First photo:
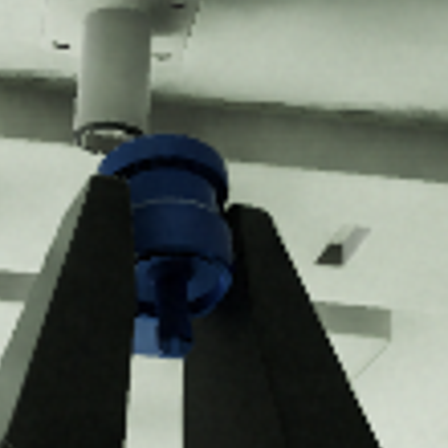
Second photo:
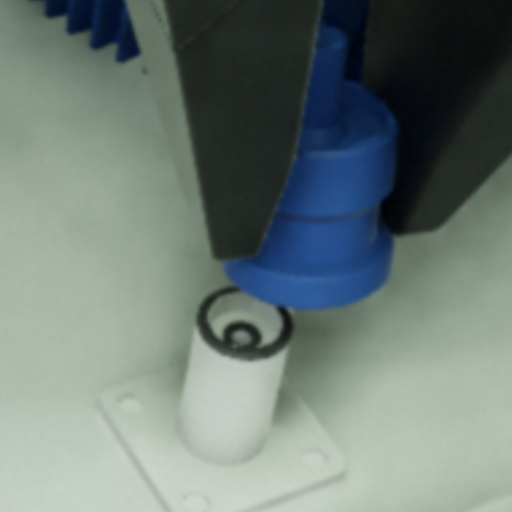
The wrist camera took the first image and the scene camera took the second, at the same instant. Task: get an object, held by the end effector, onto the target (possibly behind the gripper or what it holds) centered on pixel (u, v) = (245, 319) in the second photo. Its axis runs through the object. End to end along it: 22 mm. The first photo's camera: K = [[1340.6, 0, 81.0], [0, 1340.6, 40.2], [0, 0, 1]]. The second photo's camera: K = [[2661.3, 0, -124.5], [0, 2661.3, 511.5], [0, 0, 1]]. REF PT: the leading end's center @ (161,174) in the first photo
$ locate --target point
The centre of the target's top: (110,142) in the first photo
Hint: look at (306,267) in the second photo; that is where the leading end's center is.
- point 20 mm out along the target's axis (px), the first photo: (98,313)
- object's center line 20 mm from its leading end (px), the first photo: (173,327)
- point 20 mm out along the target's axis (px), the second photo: (279,159)
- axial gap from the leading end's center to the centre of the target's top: 0.35 cm
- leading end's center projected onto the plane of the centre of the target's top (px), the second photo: (299,293)
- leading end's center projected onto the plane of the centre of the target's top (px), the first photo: (162,145)
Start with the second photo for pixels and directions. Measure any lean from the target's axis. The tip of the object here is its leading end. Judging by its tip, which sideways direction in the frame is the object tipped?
Right
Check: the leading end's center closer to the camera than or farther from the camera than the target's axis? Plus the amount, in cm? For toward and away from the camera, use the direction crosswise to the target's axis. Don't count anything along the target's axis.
farther, 0.43 cm
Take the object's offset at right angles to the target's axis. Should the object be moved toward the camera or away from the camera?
toward the camera
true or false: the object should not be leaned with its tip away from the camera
false
